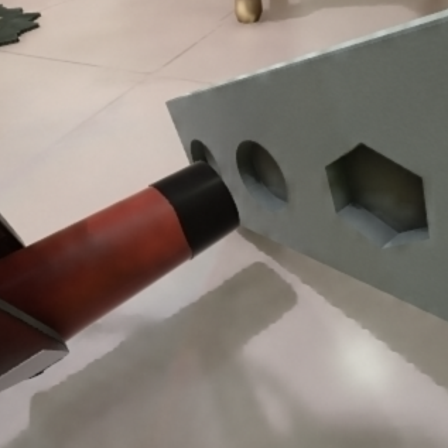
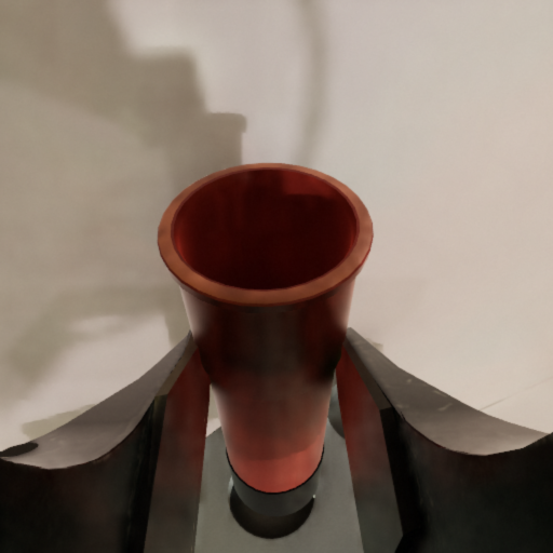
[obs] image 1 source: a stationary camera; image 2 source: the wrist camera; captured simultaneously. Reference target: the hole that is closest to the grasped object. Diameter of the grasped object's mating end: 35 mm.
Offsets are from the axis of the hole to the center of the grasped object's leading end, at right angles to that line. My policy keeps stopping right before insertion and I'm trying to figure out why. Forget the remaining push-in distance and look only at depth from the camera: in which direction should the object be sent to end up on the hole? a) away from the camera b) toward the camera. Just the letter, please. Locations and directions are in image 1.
b
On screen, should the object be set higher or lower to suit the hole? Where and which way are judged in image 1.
lower
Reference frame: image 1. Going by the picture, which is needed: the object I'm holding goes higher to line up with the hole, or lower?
lower
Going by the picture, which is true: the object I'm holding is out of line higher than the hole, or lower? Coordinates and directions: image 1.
higher
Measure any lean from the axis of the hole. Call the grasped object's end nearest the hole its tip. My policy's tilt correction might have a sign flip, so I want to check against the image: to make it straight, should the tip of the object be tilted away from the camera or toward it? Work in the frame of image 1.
The tip should be tilted away from the camera.
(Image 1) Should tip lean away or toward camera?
away
